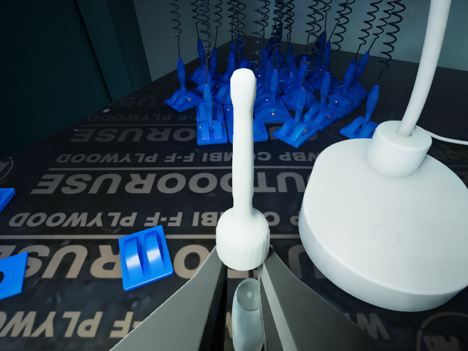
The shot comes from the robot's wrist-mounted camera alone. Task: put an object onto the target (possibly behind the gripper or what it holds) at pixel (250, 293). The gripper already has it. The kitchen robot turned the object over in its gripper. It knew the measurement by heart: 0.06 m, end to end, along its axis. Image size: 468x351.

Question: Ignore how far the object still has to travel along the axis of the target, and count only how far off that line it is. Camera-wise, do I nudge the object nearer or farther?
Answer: farther
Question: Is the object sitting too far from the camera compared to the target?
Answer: No
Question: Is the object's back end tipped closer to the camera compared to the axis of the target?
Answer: no
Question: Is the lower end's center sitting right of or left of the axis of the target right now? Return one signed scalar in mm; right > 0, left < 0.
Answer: -3.7
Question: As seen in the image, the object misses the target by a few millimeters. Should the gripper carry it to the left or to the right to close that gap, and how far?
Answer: To the right, 3.7 mm
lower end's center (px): (242, 246)
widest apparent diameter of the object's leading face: 53 px
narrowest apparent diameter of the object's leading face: 46 px
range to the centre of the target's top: 14.1 cm
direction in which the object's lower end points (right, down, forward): [0.02, 0.75, 0.66]
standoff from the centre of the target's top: 48.1 mm
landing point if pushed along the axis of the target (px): (242, 302)
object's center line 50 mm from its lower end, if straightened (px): (243, 121)
